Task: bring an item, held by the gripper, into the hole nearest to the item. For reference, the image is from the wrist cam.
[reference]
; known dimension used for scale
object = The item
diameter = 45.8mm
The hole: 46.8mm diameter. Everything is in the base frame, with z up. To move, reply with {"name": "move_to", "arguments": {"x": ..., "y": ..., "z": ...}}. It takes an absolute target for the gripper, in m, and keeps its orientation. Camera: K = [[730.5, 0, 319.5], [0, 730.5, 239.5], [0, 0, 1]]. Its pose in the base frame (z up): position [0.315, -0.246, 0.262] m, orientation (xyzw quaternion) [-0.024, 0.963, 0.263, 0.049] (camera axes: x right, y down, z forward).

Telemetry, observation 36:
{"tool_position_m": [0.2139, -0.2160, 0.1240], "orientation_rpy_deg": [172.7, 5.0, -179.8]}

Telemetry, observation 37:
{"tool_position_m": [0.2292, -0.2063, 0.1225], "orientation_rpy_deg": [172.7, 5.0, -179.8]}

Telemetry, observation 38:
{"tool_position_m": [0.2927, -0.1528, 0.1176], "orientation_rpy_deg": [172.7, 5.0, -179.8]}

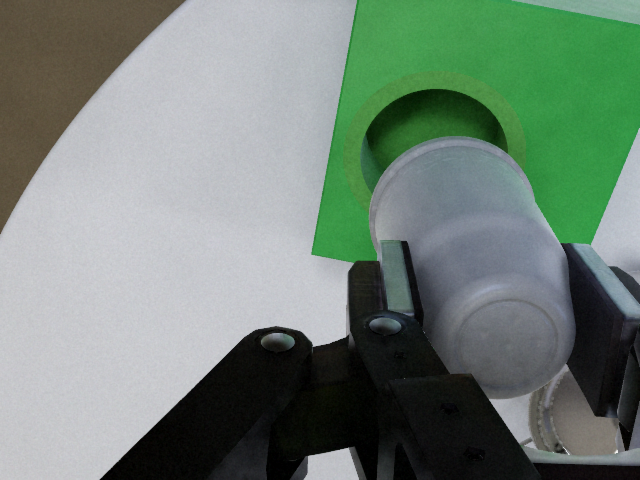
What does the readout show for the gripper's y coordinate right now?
-0.1528
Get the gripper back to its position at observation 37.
{"name": "move_to", "arguments": {"x": 0.2292, "y": -0.2063, "z": 0.1225}}
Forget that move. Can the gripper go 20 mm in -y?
{"name": "move_to", "arguments": {"x": 0.2927, "y": -0.1728, "z": 0.1176}}
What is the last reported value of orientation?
[172.7, 5.0, -179.8]
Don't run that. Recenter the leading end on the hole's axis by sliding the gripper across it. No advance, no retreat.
{"name": "move_to", "arguments": {"x": 0.2967, "y": -0.1543, "z": 0.1176}}
